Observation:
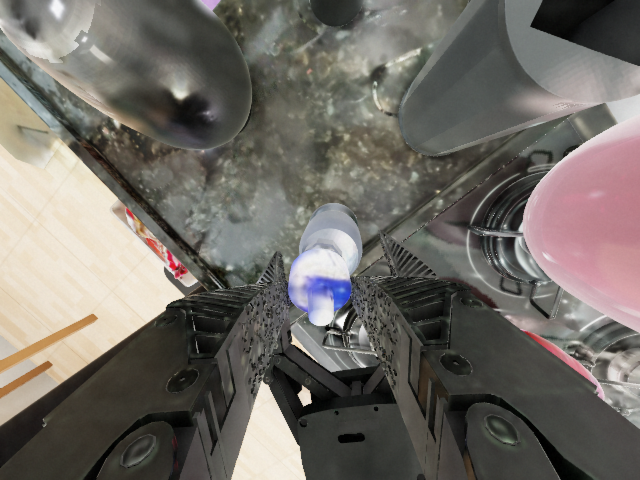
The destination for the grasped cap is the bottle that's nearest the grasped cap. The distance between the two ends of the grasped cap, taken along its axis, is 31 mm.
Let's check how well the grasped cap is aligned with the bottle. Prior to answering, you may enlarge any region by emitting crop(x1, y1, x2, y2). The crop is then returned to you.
crop(270, 230, 390, 350)
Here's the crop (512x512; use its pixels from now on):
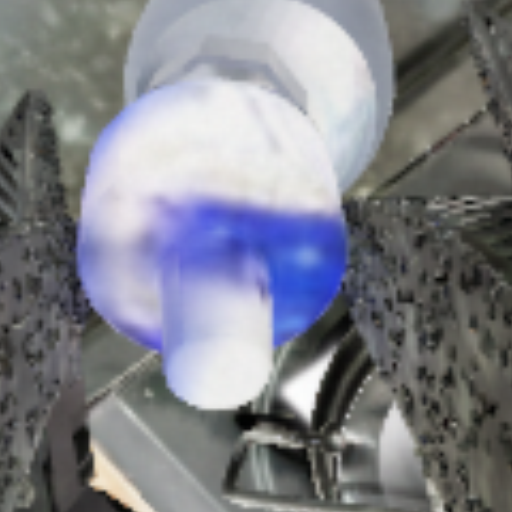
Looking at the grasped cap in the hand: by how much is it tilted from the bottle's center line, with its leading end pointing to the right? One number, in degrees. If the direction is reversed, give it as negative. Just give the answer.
-9
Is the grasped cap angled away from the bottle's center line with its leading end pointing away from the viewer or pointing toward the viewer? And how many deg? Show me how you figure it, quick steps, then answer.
If it were straight, the grasped cap would be seen about 22° from end-on
It's seen about 34° from end-on
Its back end leans 34 - 22 = 12° away from the viewer, so its leading end points toward the viewer
So: toward, 12 degrees
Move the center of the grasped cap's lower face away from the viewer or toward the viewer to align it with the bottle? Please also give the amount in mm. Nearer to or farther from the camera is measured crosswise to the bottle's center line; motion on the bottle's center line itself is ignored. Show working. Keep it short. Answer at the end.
Leading end at [209, 184], bottle at [222, 137]
Gap along the axis ≈ 17.4 mm
Pushed straight on, it lands at [220, 139]
Its miss has a component of 2.2 px away from the viewer
Scale that way ≈ 6.8 px/mm
Offset = 2.2 / 6.8 = 0.3 mm
So: toward, 0.3 mm
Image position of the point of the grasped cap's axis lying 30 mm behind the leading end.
[217, 365]
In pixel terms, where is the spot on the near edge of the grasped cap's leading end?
[237, 78]
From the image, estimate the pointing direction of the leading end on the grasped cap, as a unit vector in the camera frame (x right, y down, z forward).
[-0.03, -0.43, 0.90]
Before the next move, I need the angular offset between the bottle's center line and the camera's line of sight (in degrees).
19 degrees
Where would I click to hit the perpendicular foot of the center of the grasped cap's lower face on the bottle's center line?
[212, 182]
